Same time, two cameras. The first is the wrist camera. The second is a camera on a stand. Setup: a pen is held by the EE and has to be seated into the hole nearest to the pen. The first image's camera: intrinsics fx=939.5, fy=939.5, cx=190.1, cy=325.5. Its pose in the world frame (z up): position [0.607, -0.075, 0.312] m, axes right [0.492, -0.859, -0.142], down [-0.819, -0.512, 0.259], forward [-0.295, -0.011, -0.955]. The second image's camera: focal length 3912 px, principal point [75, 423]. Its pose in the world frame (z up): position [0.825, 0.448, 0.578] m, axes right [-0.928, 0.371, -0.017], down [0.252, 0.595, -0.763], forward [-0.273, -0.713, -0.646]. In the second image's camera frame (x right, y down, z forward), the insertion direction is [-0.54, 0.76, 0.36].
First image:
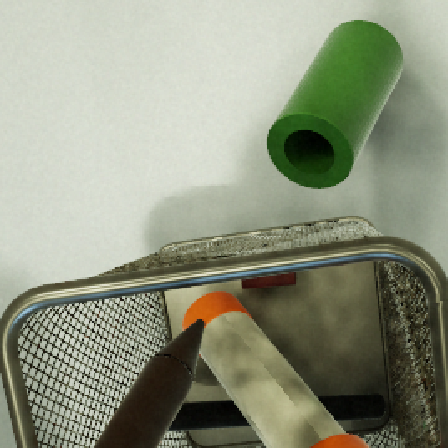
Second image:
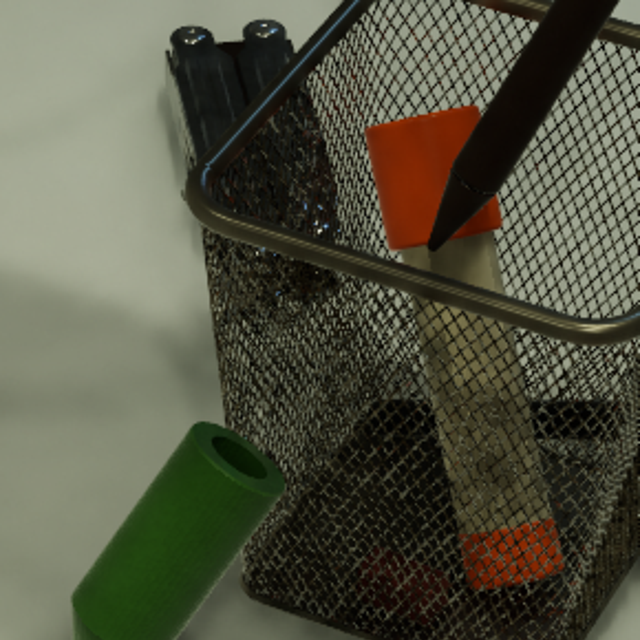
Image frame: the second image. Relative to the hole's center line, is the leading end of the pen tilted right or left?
right

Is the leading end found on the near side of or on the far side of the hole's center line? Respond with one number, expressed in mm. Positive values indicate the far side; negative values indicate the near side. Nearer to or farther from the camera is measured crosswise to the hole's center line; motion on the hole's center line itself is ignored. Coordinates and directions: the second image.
3.0

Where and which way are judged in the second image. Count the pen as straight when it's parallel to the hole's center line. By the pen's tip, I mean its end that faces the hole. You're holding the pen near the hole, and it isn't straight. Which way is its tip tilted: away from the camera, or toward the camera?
away

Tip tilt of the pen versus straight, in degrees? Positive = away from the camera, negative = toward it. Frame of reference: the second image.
+5°

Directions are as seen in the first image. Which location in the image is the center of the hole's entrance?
[309, 152]

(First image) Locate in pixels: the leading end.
[200, 322]

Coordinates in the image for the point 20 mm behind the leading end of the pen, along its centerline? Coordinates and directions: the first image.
[163, 385]

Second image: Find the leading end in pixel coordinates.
[431, 248]

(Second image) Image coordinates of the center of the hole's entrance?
[239, 457]

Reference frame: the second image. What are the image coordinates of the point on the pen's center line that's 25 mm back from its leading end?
[497, 143]

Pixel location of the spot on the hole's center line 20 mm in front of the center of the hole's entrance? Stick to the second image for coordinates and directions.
[296, 378]

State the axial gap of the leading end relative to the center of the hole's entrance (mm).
56.0

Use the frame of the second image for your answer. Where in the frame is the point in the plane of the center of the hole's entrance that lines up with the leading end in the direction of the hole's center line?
[268, 472]

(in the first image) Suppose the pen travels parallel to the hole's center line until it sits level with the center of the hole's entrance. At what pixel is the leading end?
[291, 165]

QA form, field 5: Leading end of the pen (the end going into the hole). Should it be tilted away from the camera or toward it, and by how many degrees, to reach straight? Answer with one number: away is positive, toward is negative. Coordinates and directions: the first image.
-6°
